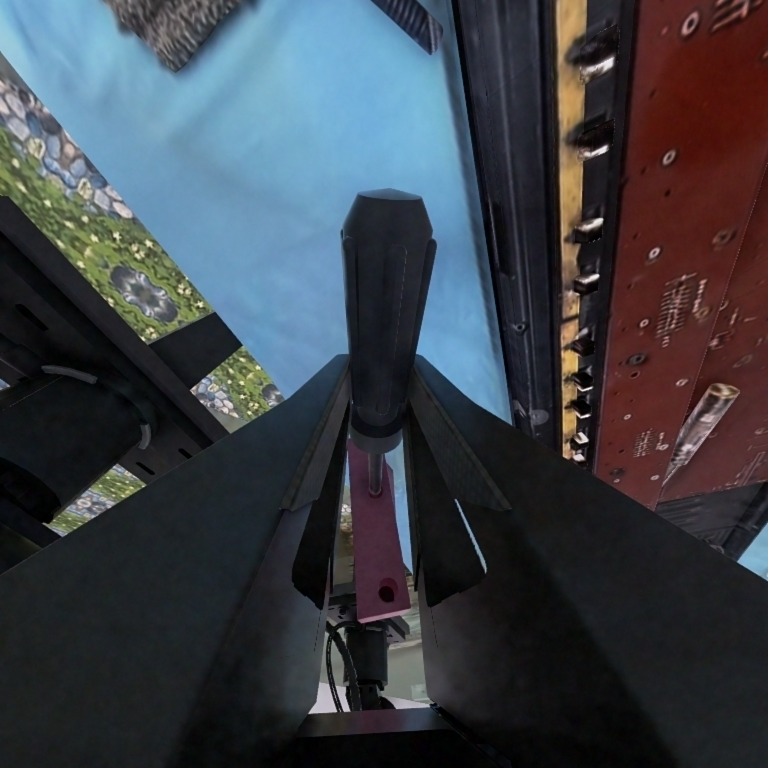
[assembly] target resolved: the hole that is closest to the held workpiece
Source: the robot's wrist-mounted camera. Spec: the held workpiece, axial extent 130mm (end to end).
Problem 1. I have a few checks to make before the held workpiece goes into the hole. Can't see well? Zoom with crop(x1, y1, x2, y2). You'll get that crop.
crop(340, 430, 440, 530)
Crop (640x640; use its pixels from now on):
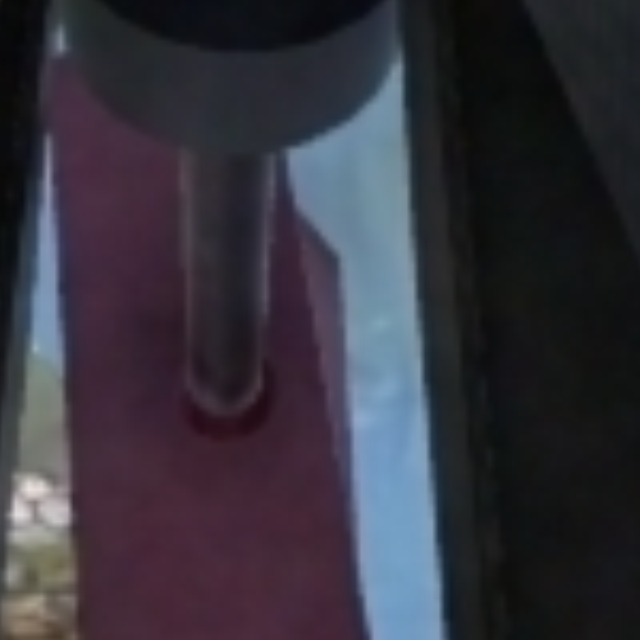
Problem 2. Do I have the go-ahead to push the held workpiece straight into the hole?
Yes. It's lined up and straight, so slide it straight in.
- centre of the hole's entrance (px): [226, 389]
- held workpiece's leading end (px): [224, 385]
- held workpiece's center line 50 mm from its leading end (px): [244, 44]
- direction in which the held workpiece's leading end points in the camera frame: [-0.05, 0.72, 0.69]
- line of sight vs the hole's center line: 21.7 deg
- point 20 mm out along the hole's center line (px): [228, 285]
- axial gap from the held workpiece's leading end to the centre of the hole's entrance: 2.1 mm
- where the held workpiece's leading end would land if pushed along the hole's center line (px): [224, 394]
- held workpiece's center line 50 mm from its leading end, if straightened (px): [228, 62]
